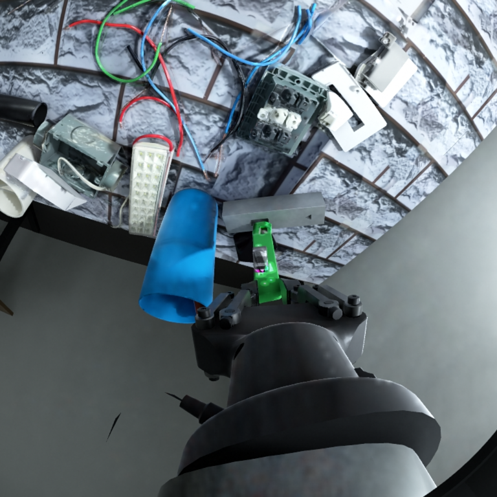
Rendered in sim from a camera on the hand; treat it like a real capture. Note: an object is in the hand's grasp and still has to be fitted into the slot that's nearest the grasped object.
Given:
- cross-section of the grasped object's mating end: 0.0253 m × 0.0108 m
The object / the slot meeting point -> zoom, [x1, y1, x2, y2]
[210, 190, 320, 300]
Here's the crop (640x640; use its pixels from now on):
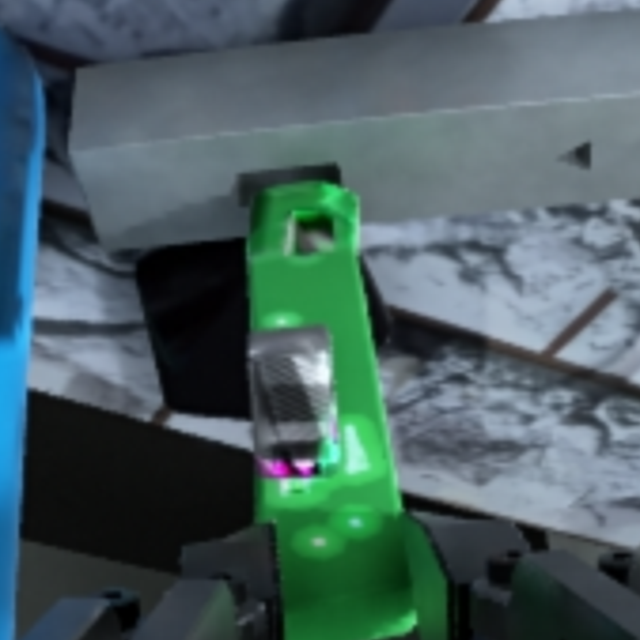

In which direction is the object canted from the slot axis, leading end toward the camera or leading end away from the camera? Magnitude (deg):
Away, 21°

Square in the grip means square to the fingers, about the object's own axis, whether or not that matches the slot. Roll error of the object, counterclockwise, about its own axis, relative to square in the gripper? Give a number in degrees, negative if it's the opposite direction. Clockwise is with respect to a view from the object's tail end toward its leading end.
1

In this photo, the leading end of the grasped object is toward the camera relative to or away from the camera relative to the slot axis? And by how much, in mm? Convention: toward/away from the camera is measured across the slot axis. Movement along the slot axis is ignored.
Away, 2.5 mm

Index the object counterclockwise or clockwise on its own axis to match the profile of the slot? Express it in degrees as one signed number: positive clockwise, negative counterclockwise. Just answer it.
-4
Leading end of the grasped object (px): (302, 199)
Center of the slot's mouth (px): (286, 185)
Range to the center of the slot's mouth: 34.5 cm
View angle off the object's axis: 26°
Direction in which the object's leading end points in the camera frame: [0.02, -0.53, 0.85]
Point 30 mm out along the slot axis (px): (290, 280)
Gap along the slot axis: 2.6 mm
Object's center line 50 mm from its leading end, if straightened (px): (309, 366)
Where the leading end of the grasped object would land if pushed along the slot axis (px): (301, 191)
